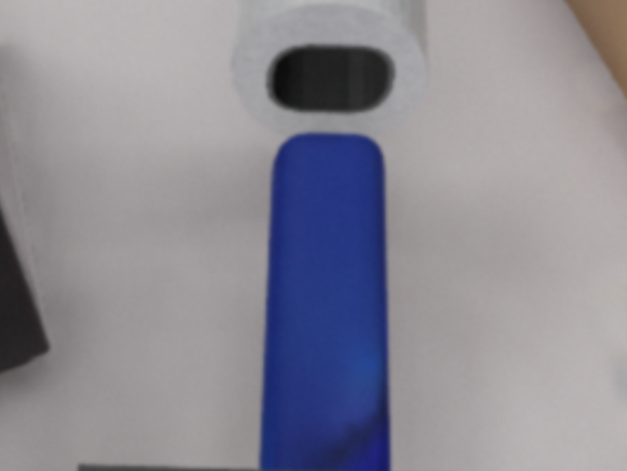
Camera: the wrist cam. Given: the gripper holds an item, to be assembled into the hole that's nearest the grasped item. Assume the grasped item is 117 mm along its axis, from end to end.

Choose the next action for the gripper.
Shift the item 6.4 mm closer to the camera. Then push it straight in.

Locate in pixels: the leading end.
(328, 146)

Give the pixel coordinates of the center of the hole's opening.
(330, 80)

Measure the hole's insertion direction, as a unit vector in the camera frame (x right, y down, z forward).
[-0.01, -0.89, 0.46]

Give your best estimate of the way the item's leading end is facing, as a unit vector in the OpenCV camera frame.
[0.00, -0.88, 0.48]

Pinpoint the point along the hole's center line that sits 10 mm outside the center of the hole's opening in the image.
(330, 125)

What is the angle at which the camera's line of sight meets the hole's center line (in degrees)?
46

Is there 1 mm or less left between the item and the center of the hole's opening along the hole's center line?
No

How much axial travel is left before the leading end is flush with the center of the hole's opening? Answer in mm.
8.8 mm

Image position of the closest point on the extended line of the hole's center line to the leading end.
(330, 120)

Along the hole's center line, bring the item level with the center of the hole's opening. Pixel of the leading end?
(328, 107)

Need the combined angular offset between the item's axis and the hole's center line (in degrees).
1
